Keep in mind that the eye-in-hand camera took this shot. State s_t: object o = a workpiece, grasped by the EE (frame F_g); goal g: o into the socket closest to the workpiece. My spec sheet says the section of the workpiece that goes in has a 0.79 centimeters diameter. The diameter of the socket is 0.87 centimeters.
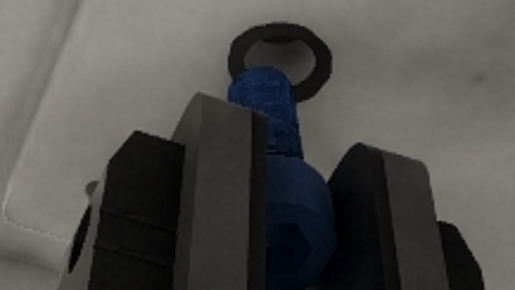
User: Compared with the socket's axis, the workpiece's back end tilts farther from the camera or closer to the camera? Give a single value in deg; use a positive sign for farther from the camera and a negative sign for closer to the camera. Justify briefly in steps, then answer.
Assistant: If it were straight, the workpiece would be seen about 39° from end-on
It's seen about 34° from end-on
Its back end leans 39 - 34 = 5° closer to the camera, so its leading end points farther from the camera
Final answer: -5
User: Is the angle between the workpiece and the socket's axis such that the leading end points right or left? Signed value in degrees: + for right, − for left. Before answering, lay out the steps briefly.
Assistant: Leading end at [260, 94]
20 mm back along its center line: [271, 201]
If it were straight, that would be at [260, 215]
The difference has a component of 10.9 px right
At about 9.59 px/mm, that's 10.9 / 9.59 = 1.1 mm
Its back end leans asin(1.1 / 20) = 3° that way, so its leading end points left
Final answer: -3
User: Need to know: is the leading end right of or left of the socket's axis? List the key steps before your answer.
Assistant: Leading end at [260, 94], socket at [279, 64]
Gap along the axis ≈ 5.8 mm
Pushed straight in, it lands at [260, 64]
Its miss has a component of 19.9 px left
Scale that way ≈ 8.19 px/mm
Offset = 19.9 / 8.19 = 2.4 mm
Final answer: left
